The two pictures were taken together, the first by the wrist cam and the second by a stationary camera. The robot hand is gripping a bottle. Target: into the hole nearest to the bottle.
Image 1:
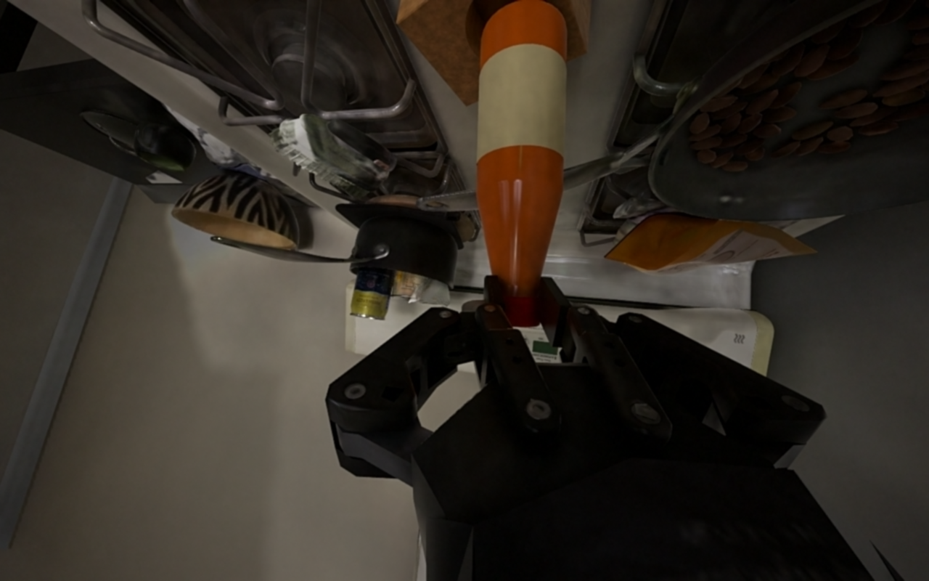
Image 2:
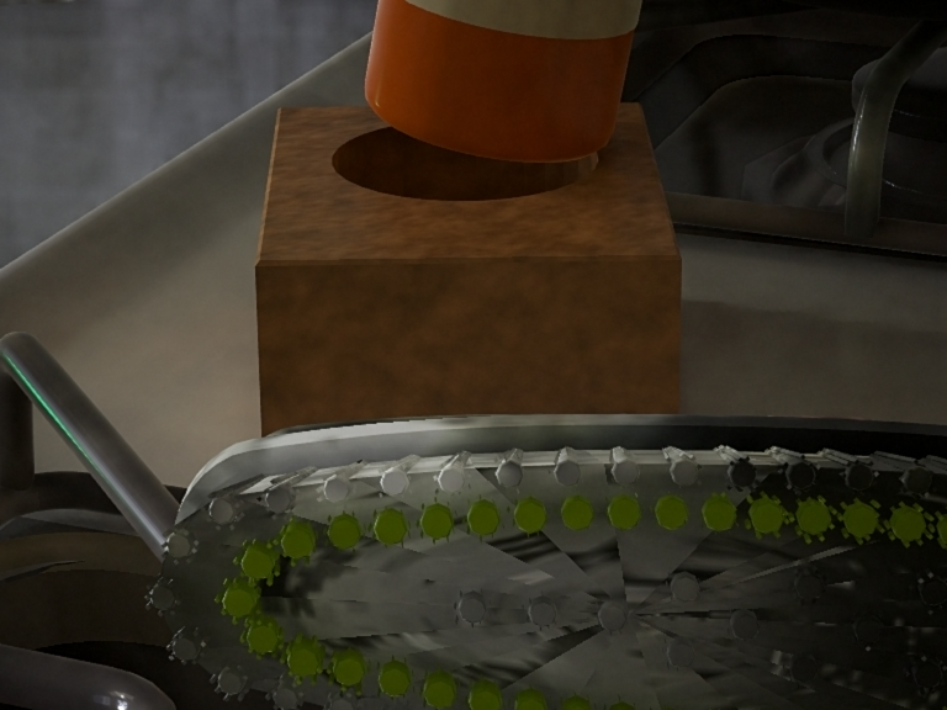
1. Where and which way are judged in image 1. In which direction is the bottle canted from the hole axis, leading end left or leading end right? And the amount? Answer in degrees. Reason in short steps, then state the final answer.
Leading end at (522, 36)
50 mm back along its center line: (520, 122)
If it were straight, that would be at (513, 113)
The difference has a component of 8.8 px right
At about 1.8 px/mm, that's 8.8 / 1.8 = 4.9 mm
Its back end leans asin(4.9 / 50) = 6° that way, so its leading end points left
Final answer: left, 6 deg
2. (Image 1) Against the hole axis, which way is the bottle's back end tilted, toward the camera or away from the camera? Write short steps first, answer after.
Leading end at (522, 36)
50 mm back along its center line: (520, 122)
If it were straight, that would be at (513, 113)
The difference has a component of 10.1 px away from the camera
At about 1.34 px/mm, that's 10.1 / 1.34 = 7.5 mm
Its back end leans asin(7.5 / 50) = 9° that way, so its leading end points toward the camera
Final answer: away
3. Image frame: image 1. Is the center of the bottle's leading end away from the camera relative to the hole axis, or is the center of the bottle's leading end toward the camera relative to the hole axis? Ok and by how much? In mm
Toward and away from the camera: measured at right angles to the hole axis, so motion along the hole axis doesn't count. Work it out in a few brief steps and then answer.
Image 1: leading end at (522, 36), hole at (507, 30)
Image 2: leading end at (486, 124), hole at (464, 158)
Let g be the gap along the axis, d the offset away from image 1's camera, and s the offset to the right in image 1
s ≈ 9.1 mm
In image 1 it looks 1.5 mm out along the axis: 0.64 g + 0.77 d - 0.02 s = 1.5
In image 2 it looks 6.3 mm out along the axis: 0.95 g - 0.17 d + 0.26 s = 6.3
Solving: g = 3.9 mm, d = -1.1 mm
Final answer: toward, 1.1 mm
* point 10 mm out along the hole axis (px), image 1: (505, 45)
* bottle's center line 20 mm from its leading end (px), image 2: (504, 23)
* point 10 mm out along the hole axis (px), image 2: (464, 106)
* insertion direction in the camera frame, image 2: [0.01, 0.93, 0.37]
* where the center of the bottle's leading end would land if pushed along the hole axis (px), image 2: (486, 144)
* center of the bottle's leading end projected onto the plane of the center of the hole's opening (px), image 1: (523, 30)
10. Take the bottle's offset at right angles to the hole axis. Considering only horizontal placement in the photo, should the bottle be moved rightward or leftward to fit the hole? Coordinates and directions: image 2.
It should be moved leftward.
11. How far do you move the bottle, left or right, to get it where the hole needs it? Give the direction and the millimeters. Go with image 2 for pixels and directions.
4.1 mm left
